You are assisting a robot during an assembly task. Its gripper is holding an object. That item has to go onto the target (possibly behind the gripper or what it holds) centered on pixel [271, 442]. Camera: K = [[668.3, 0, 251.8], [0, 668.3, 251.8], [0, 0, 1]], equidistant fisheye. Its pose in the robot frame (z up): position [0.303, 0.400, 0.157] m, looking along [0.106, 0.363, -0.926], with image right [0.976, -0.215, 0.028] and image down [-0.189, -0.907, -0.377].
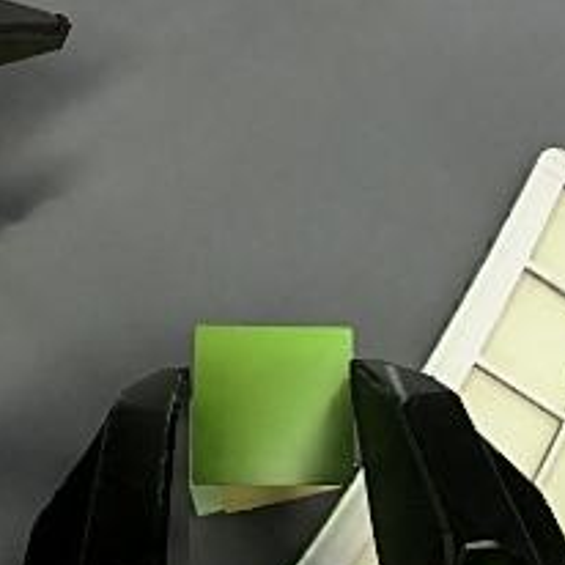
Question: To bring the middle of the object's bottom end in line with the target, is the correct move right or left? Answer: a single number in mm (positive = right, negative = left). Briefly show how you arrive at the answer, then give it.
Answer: Lower end at (273, 407), target at (271, 442)
Gap along the axis ≈ 36.5 mm
Pushed straight on, it lands at (263, 432)
Its miss has a component of 7.6 px left
Scale that way ≈ 4.52 px/mm
Offset = 7.6 / 4.52 = 1.7 mm
=> 1.7
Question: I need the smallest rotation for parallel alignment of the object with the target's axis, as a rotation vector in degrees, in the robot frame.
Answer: [-2, 0, 0]
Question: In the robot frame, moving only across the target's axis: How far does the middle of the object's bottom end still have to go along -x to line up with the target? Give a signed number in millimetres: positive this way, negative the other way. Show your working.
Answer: Move right ≈ 1.7 mm, along [0.98, -0.22, 0.00]
Move toward the bottom of the picture ≈ 2.4 mm, along [-0.22, -0.98, 0.00]
x: 1.7 × 0.98 + 2.4 × -0.22 = 1.1 mm
=> -1.1
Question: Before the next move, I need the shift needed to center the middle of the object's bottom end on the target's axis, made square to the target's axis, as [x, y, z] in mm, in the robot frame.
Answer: [1.1, -2.7, 0.0]
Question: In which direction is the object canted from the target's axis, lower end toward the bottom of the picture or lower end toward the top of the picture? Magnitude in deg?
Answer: Hard to tell from this view: probably between 27° up and 18° down. I'd look again from closer, or from another side.
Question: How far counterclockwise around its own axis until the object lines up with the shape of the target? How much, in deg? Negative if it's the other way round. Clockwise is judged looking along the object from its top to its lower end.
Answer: 13
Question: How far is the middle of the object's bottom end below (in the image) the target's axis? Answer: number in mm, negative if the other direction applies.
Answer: -2.4
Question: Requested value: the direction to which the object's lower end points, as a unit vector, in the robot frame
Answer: [-0.01, 0.04, -1.00]
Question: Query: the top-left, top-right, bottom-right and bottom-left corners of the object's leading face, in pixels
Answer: (196, 328), (349, 331), (352, 484), (191, 484)
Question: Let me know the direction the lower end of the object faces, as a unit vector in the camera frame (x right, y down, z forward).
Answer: [-0.04, 0.34, 0.94]
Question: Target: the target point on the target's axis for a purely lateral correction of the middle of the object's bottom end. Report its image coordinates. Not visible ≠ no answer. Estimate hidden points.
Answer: (283, 420)
